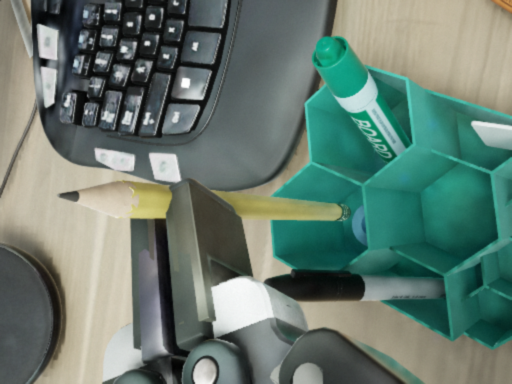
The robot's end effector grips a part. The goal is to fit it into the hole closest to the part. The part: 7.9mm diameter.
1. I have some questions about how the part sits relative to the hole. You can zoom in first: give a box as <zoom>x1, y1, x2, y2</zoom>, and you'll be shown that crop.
<zoom>280, 130, 440, 290</zoom>
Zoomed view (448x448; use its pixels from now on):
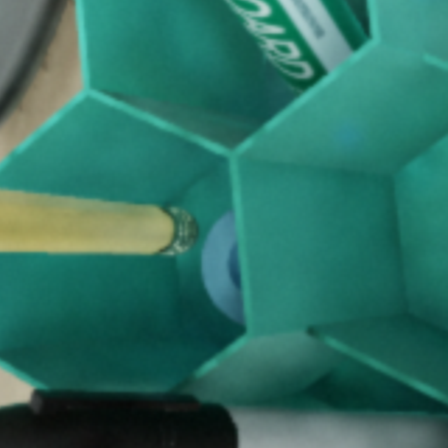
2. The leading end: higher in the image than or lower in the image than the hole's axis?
Higher
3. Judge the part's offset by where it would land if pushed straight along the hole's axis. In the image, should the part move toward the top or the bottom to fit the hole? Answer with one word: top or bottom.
bottom
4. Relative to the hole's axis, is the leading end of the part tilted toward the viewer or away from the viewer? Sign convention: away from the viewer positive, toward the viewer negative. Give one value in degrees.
9
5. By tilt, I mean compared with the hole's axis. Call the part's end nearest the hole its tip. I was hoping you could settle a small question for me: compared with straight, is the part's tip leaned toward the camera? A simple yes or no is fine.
No
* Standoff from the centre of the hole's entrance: 49 mm
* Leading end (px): [176, 231]
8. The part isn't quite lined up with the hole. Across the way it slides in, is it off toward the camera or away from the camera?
toward
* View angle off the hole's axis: 22°
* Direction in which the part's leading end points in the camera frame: [0.41, 0.05, 0.91]
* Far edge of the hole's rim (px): [227, 264]
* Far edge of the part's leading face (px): [153, 231]
